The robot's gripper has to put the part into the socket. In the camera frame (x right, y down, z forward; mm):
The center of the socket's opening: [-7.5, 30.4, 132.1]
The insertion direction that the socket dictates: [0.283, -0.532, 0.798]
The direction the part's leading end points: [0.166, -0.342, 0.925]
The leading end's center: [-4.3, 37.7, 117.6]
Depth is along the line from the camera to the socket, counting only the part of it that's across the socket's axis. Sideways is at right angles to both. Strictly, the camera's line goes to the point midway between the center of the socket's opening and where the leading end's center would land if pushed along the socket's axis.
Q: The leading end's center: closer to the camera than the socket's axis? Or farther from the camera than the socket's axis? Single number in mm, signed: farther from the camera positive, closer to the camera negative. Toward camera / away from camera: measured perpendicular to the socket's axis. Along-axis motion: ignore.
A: -4.1
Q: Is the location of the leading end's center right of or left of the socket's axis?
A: Right
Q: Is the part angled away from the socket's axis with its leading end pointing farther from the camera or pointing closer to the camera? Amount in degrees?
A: Farther, 15 deg
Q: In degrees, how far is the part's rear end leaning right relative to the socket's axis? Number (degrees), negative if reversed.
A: +2
